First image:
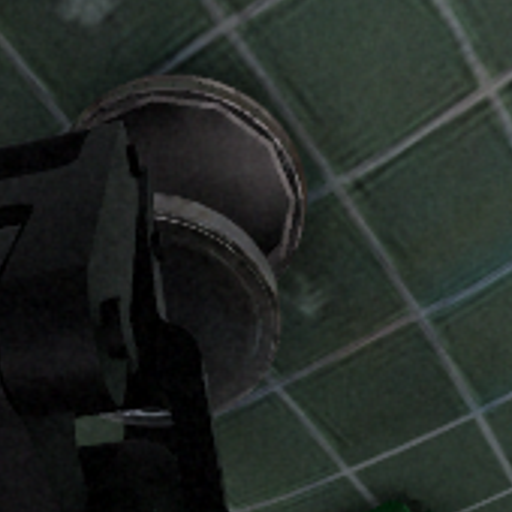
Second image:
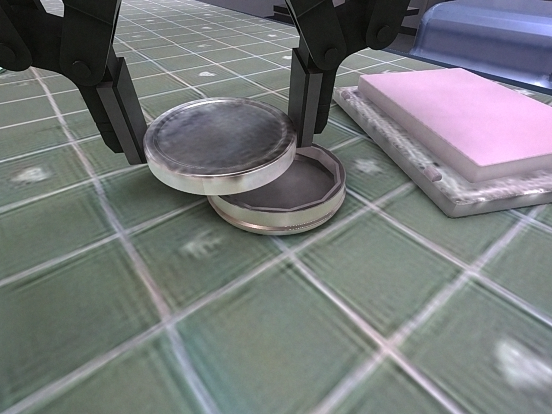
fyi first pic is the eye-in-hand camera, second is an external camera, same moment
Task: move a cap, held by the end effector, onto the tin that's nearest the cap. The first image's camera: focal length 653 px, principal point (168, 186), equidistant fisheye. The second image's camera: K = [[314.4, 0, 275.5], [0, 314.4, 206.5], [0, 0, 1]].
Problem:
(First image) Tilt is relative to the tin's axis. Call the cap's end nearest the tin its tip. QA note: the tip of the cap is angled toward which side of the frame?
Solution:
Left
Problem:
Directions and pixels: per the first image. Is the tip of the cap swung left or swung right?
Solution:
It's swung left.
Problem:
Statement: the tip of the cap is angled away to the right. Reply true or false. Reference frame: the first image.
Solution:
false
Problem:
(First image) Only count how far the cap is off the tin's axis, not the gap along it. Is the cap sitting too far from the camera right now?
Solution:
Yes
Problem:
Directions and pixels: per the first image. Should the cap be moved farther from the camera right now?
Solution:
No
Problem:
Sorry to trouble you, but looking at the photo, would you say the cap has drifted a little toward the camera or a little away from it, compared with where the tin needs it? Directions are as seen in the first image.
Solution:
away
